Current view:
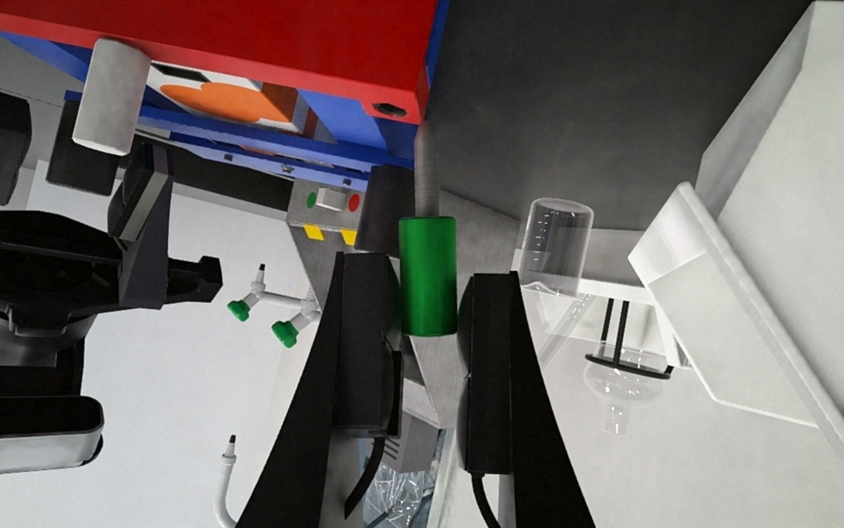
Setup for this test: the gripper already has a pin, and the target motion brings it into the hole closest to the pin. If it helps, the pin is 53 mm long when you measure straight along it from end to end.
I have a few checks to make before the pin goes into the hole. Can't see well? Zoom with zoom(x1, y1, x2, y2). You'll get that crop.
zoom(350, 80, 530, 260)
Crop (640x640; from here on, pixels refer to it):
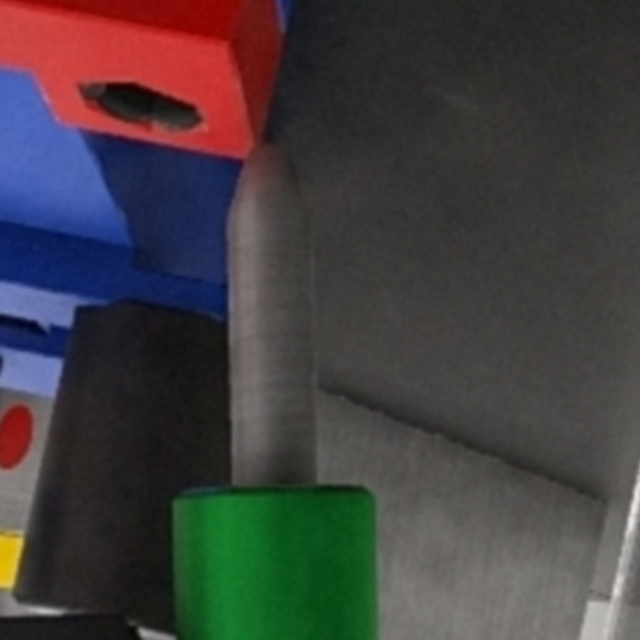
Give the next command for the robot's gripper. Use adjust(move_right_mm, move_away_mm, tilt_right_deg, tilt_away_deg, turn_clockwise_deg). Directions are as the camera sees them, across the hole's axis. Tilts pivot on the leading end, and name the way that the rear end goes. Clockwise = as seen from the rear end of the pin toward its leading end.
adjust(-9.4, 6.8, -14, -2, 0)
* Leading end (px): (268, 147)
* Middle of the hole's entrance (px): (142, 108)
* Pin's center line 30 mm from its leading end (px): (277, 575)
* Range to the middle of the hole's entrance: 14.3 cm
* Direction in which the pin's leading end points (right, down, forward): [-0.02, -1.00, -0.03]
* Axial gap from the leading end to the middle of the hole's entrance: 0.003 m
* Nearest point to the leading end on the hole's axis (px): (134, 142)
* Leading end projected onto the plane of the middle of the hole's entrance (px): (276, 111)
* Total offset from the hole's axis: 0.012 m
